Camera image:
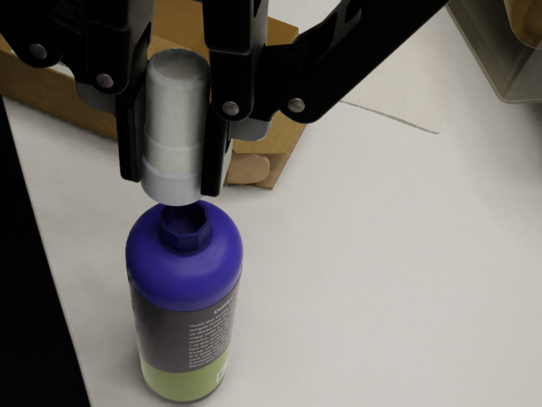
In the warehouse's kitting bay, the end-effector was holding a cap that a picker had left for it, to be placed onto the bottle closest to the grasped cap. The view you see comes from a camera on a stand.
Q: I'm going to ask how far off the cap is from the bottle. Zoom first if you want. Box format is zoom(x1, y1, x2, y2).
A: zoom(20, 30, 280, 290)
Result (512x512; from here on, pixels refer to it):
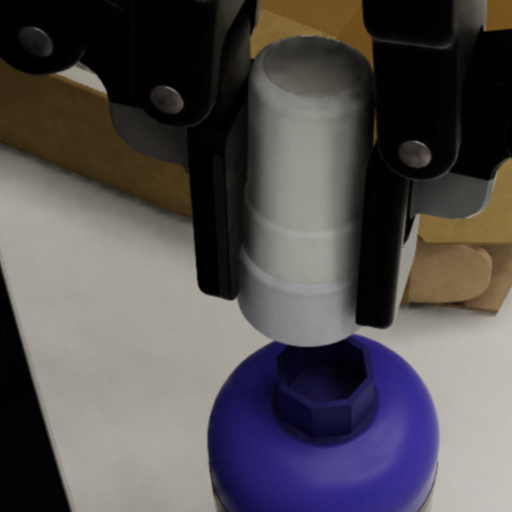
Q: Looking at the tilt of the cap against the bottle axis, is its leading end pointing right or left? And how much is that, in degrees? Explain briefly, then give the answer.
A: Leading end at (306, 296)
50 mm back along its center line: (312, 73)
If it were straight, that would be at (303, 88)
The difference has a component of 9.8 px right
At about 6.7 px/mm, that's 9.8 / 6.7 = 1.5 mm
Its rear end leans asin(1.5 / 50) = 2° that way, so its leading end points left
Answer: Left, 2°
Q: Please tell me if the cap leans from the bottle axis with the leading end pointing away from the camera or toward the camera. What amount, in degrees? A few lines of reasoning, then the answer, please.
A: If it were straight, the cap would be seen about 39° from end-on
It's seen about 43° from end-on
Its rear end leans 43 - 39 = 4° away from the camera, so its leading end points toward the camera
Answer: Toward, 4°
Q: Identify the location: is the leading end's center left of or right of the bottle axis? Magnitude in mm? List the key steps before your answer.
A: Leading end at (306, 296), bottle at (325, 367)
Gap along the axis ≈ 20.6 mm
Pushed straight on, it lands at (308, 361)
Its miss has a component of 17.5 px left
Scale that way ≈ 5.11 px/mm
Offset = 17.5 / 5.11 = 3.4 mm
Answer: Left, 3.4 mm
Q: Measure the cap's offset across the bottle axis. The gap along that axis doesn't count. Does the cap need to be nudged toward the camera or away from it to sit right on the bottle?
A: Toward it
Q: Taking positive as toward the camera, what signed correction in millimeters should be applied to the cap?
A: +1.5 mm
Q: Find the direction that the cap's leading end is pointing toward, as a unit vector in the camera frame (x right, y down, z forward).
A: [-0.14, 0.65, 0.75]
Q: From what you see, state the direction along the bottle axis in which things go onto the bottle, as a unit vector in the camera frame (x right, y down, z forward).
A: [-0.12, 0.59, 0.80]
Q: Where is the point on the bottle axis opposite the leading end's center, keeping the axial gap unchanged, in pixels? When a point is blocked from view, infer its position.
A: (325, 302)
